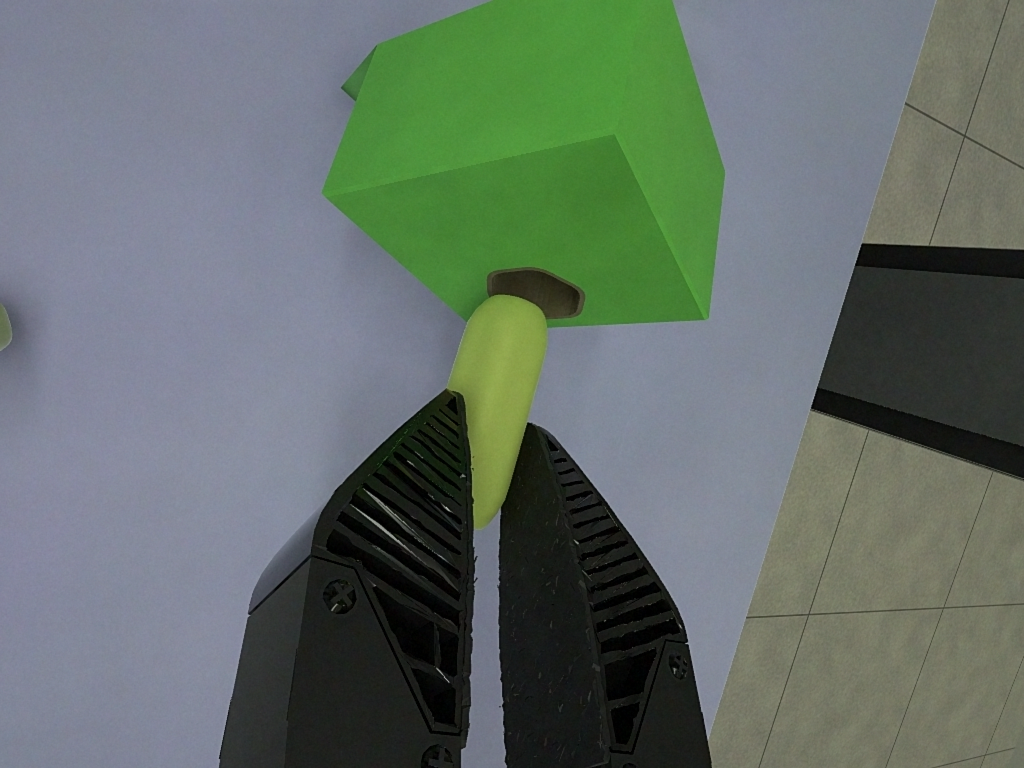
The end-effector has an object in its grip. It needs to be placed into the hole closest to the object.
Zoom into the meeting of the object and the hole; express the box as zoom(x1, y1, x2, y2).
zoom(340, 170, 660, 490)
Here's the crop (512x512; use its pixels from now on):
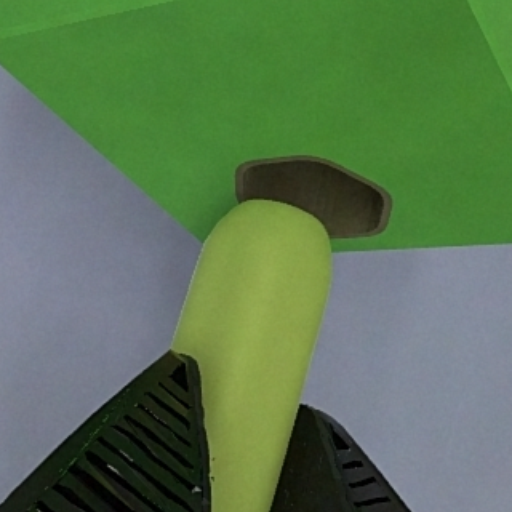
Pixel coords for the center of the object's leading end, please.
(282, 218)
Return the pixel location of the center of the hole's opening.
(312, 200)
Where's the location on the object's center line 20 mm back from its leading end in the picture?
(245, 343)
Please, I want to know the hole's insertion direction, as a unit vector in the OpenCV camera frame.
[0.21, -0.92, 0.33]
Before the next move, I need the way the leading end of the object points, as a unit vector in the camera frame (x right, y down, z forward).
[0.27, -0.93, 0.24]
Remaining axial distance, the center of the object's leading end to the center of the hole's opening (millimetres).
5 mm
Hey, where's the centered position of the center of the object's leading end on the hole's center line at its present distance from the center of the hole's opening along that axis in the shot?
(305, 230)
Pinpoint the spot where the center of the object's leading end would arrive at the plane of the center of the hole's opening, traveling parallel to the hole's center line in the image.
(289, 187)
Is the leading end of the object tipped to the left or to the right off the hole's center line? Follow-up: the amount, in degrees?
3° right
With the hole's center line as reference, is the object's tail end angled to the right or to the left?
Left
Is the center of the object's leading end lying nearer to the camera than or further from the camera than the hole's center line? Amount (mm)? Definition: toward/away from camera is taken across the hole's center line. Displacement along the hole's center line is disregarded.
2 mm nearer
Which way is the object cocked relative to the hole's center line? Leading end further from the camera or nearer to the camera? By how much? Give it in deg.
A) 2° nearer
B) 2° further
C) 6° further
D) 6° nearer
D
